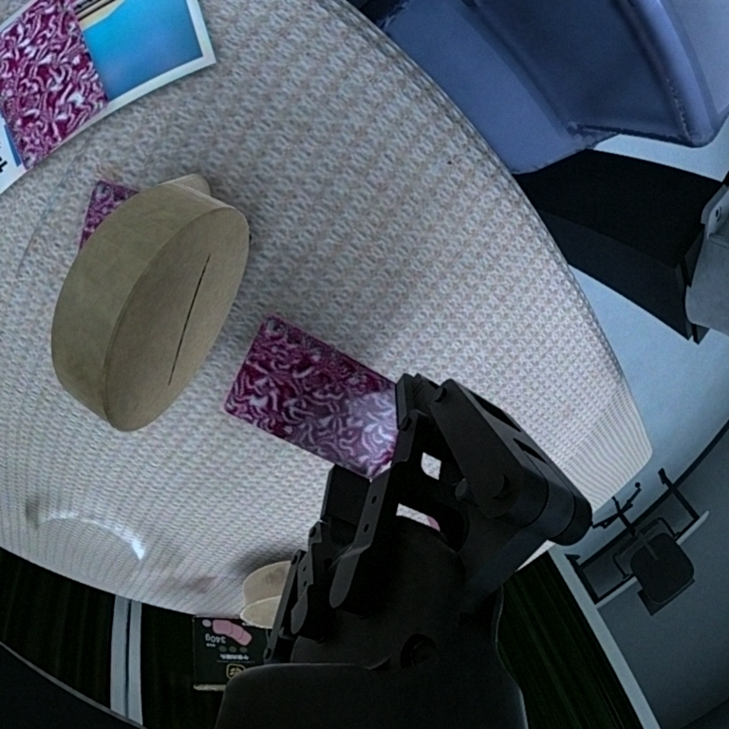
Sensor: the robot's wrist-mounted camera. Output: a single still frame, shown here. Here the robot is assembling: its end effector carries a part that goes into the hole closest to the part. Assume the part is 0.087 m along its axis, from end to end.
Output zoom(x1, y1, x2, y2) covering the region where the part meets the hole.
zoom(70, 200, 440, 570)
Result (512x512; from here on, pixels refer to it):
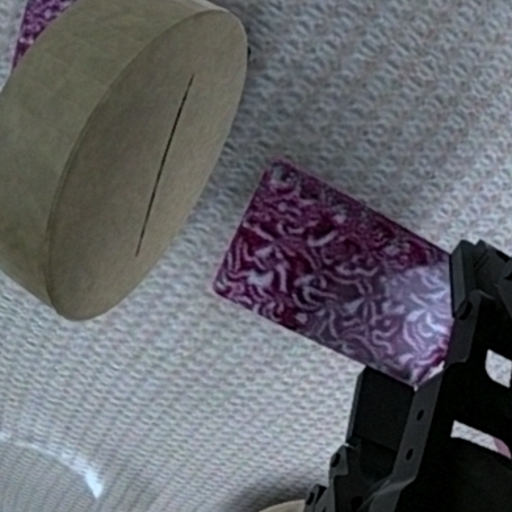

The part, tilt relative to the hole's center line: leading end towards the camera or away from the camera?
towards

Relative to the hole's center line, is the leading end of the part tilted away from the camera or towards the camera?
towards

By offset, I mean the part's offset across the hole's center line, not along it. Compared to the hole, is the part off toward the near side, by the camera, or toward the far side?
Toward the far side, 34.0 mm.

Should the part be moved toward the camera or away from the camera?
toward the camera

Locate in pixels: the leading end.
(238, 227)

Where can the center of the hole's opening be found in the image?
(160, 172)

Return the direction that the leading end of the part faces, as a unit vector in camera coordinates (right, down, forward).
[-0.85, -0.47, -0.22]

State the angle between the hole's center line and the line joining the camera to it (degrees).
68°

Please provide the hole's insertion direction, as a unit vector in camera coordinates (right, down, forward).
[-0.88, -0.47, -0.11]

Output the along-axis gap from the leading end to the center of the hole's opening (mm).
20.2 mm

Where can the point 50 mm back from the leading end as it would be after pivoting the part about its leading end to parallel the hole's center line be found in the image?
(371, 299)

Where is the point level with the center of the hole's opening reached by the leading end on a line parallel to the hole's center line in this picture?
(187, 198)
